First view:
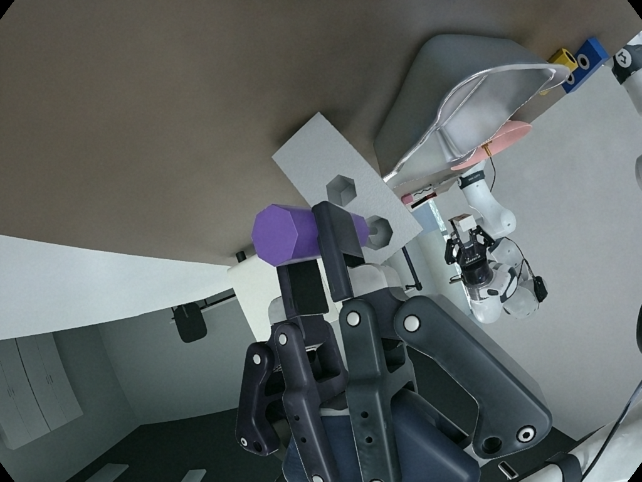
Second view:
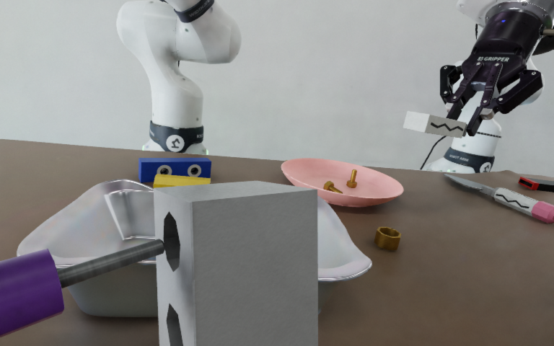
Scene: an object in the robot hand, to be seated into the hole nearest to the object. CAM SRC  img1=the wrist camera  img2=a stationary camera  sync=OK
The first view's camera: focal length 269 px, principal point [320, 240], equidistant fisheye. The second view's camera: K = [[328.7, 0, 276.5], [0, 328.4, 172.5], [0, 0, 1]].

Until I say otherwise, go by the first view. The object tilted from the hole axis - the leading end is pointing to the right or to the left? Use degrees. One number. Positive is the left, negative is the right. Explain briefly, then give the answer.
Leading end at [373, 231]
50 mm back along its center line: [339, 232]
If it were straight, that would be at [358, 230]
The difference has a component of 19.7 px to the left
At about 1.98 px/mm, that's 19.7 / 1.98 = 9.9 mm
Its tail end leans asin(9.9 / 50) = 11° that way, so its leading end points to the right
So: -11
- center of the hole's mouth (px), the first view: [375, 232]
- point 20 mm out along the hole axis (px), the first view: [370, 232]
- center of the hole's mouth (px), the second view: [171, 241]
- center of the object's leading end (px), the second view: [162, 245]
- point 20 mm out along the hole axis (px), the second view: [116, 250]
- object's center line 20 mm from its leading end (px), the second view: [108, 263]
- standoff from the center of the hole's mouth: 3.4 mm
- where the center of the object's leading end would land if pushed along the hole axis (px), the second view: [171, 244]
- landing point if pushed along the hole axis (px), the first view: [374, 231]

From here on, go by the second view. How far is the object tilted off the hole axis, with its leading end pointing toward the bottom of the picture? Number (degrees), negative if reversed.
-9

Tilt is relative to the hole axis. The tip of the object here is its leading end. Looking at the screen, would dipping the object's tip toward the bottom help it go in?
Yes

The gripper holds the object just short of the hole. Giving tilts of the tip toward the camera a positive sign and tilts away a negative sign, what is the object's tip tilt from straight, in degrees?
-7°

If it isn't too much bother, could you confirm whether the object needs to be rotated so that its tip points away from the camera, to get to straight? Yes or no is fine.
No
